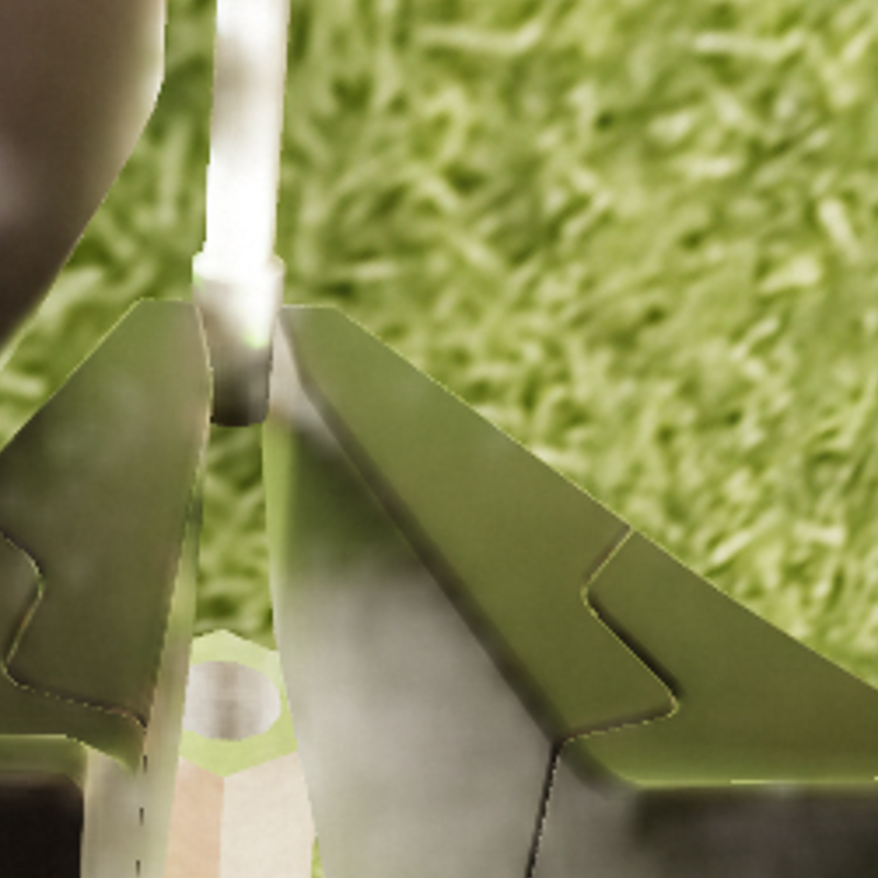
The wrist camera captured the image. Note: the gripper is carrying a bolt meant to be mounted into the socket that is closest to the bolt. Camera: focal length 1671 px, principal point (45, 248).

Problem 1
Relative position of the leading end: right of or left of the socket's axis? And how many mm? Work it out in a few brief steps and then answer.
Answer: Leading end at (230, 404), socket at (223, 699)
Gap along the axis ≈ 26.9 mm
Pushed straight in, it lands at (216, 714)
Its miss has a component of 6.3 px left
Scale that way ≈ 13.63 px/mm
Offset = 6.3 / 13.63 = 0.5 mm
=> Left, 0.5 mm
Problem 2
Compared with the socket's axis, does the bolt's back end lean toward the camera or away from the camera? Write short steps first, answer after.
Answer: If it were straight, the bolt would be seen about 58° from end-on
It's seen about 60° from end-on
Its back end leans 60 - 58 = 2° away from the camera, so its leading end points toward the camera
=> Away
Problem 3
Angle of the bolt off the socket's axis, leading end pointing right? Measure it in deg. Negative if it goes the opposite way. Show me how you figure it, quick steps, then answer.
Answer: Leading end at (230, 404)
20 mm back along its center line: (246, 120)
If it were straight, that would be at (244, 124)
The difference has a component of 2.1 px right
At about 16.49 px/mm, that's 2.1 / 16.49 = 0.1 mm
Its back end leans asin(0.1 / 20) = 0° that way
=> 0
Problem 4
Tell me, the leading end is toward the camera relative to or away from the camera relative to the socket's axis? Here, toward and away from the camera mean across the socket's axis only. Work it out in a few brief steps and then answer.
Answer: Leading end at (230, 404), socket at (223, 699)
Gap along the axis ≈ 26.9 mm
Pushed straight in, it lands at (216, 714)
Its miss has a component of 15.6 px toward the camera
Scale that way ≈ 9.38 px/mm
Offset = 15.6 / 9.38 = 1.7 mm
=> Toward
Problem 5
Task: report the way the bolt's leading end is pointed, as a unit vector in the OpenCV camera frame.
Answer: [0.00, 0.91, 0.42]
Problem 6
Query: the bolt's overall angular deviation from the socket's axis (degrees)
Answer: 2°
